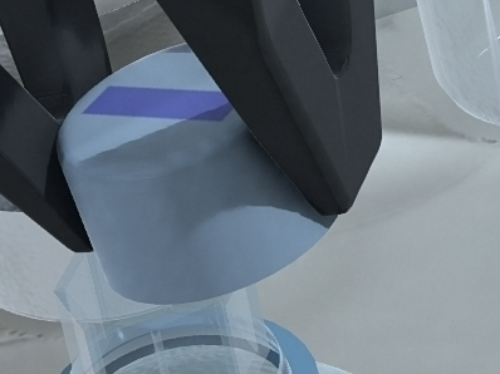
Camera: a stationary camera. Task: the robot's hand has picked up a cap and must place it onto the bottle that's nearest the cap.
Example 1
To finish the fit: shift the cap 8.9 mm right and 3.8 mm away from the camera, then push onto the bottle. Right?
No. That move goes the wrong way. Swing the cap's rear end 9 deg right and 8 deg toward the camera, pivoting on its leading end. Shift the cap 8.9 mm left and 3.8 mm away from the camera. Then guide it straight on.
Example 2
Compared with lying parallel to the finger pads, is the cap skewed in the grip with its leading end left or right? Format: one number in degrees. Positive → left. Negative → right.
0
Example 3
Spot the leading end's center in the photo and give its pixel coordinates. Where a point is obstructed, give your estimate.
[222, 229]
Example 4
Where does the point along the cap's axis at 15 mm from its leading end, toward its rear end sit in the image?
[177, 118]
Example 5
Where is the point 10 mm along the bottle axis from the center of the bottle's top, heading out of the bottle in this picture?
[135, 205]
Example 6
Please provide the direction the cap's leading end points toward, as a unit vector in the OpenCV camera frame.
[0.34, 0.81, 0.48]
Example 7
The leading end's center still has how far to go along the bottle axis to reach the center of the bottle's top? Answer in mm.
7.0 mm
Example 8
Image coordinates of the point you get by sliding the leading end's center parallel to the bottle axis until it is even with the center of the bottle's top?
[233, 277]
